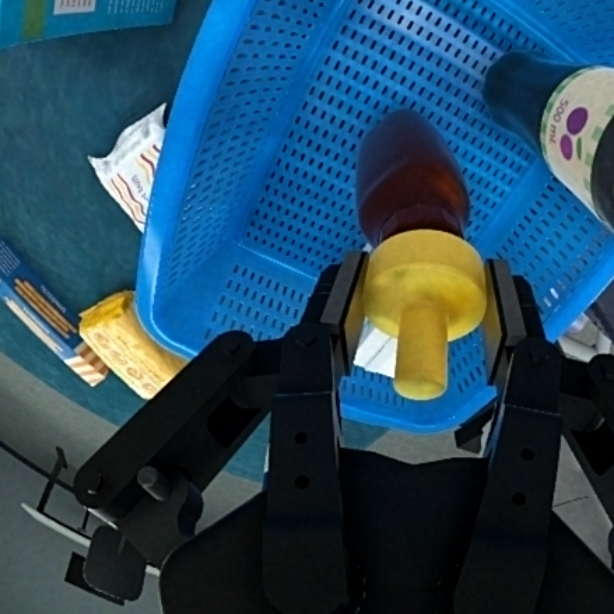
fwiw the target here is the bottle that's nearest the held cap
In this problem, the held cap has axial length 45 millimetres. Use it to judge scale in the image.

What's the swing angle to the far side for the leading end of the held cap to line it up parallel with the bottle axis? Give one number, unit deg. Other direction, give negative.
8
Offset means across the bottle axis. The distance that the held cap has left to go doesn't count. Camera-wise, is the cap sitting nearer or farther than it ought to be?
nearer
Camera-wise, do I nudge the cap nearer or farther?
farther
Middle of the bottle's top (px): [423, 256]
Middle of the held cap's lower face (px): [425, 273]
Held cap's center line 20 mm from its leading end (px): [423, 319]
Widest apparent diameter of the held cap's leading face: 116 px
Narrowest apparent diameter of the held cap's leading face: 80 px
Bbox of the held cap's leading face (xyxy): [368, 229, 483, 310]
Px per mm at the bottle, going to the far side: 2.1
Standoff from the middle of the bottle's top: 14.9 mm
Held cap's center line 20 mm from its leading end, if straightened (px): [433, 312]
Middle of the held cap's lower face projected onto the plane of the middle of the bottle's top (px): [421, 250]
